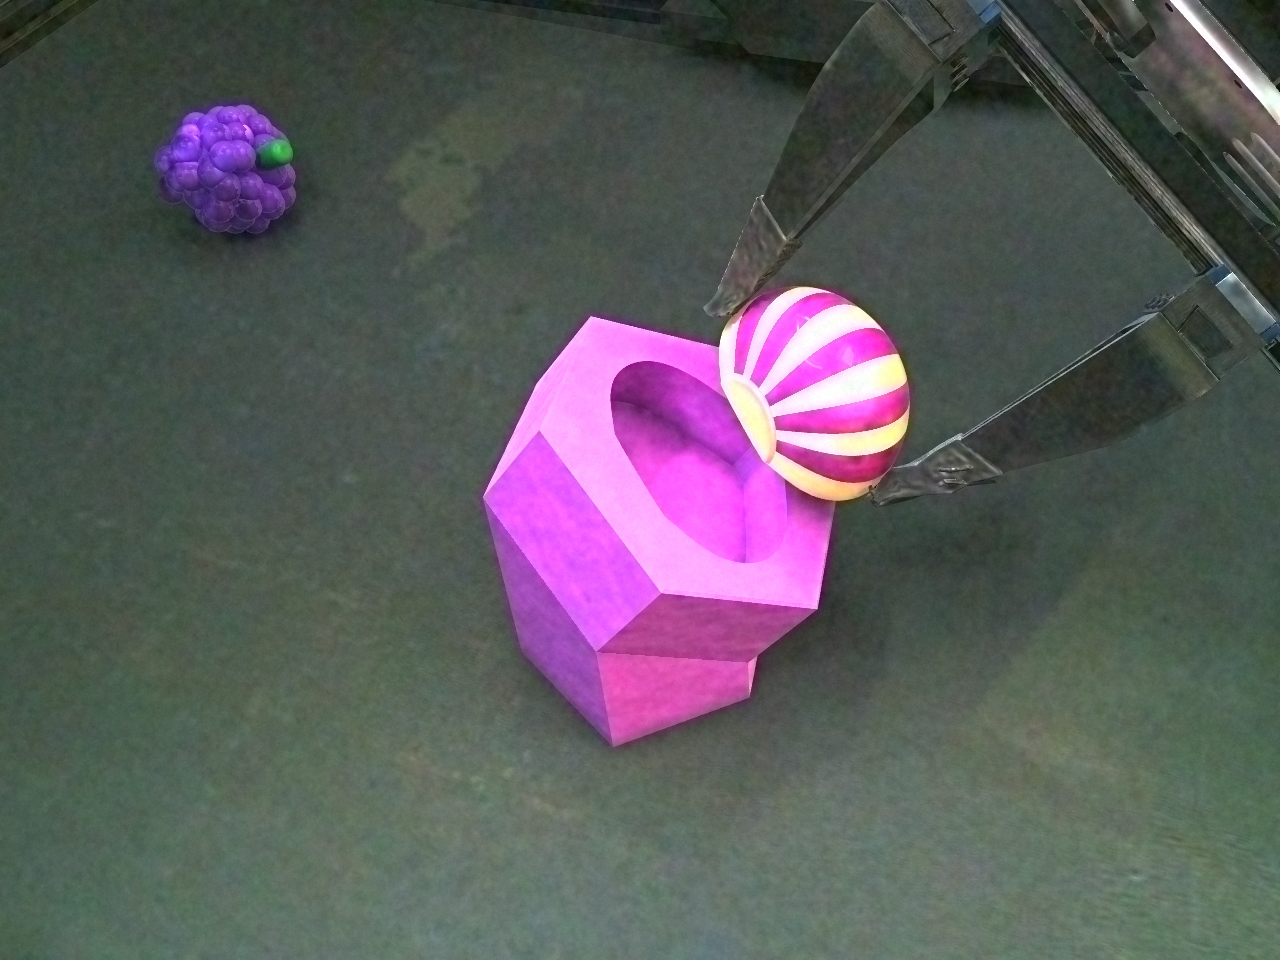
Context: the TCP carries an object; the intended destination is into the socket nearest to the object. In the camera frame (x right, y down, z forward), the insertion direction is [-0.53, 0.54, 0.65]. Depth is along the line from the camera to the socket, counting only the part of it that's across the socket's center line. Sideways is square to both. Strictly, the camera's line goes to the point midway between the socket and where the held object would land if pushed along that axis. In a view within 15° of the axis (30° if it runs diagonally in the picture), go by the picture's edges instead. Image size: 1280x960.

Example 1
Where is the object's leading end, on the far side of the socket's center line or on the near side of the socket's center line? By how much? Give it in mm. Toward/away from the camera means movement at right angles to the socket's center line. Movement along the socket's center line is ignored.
18.4 mm to the far side
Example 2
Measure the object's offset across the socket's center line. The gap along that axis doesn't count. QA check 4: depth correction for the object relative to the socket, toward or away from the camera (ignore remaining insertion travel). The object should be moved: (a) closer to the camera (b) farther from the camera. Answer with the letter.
a
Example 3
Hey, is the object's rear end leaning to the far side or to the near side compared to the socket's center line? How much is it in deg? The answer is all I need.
17° to the near side
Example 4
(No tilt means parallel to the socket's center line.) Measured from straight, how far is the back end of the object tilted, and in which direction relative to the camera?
17°, toward the camera
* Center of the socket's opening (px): [702, 457]
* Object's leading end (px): [804, 400]
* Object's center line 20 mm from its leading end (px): [843, 363]
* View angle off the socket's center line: 52°
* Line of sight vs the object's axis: 40°
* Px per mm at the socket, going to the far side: 2.4
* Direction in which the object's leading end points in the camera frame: [-0.36, 0.39, 0.85]
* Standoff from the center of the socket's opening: 22.1 mm
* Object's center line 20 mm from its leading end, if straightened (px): [855, 352]
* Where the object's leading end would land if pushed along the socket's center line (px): [753, 449]
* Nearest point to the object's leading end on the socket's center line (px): [753, 407]
